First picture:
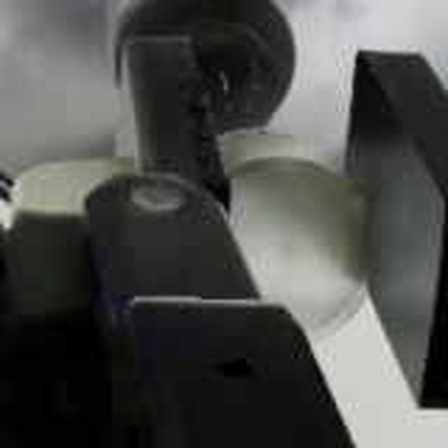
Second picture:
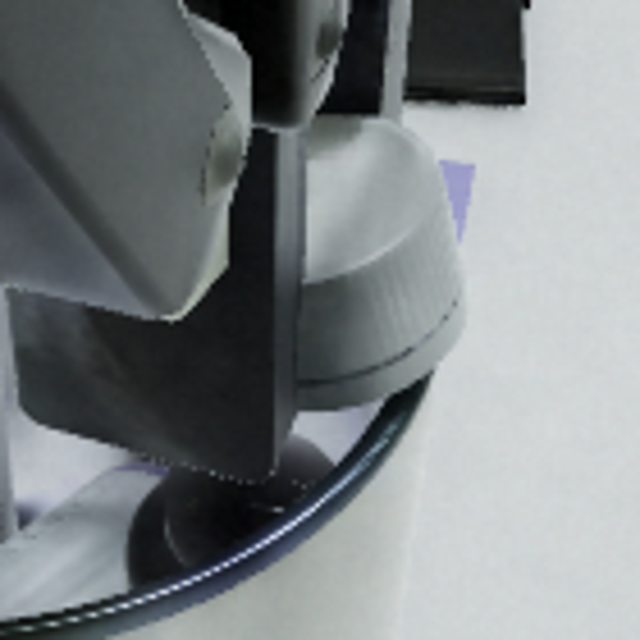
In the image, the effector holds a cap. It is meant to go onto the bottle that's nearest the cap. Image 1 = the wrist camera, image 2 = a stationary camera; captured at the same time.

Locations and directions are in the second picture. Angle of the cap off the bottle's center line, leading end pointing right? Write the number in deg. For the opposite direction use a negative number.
14.6
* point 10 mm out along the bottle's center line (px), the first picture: (227, 128)
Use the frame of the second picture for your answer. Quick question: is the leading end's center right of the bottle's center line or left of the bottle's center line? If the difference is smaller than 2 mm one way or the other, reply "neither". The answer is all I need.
right
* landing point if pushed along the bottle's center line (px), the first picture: (228, 132)
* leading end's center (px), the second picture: (333, 319)
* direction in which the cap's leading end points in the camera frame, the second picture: [0.33, 0.70, 0.63]
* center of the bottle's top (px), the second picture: (253, 490)
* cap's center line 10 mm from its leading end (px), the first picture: (273, 245)
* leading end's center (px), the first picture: (257, 221)
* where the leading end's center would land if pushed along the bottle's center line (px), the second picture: (318, 490)
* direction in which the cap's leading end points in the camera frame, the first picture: [0.02, -0.09, 1.00]
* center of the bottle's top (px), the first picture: (215, 92)
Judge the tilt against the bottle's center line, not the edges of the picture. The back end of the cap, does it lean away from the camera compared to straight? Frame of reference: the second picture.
Yes
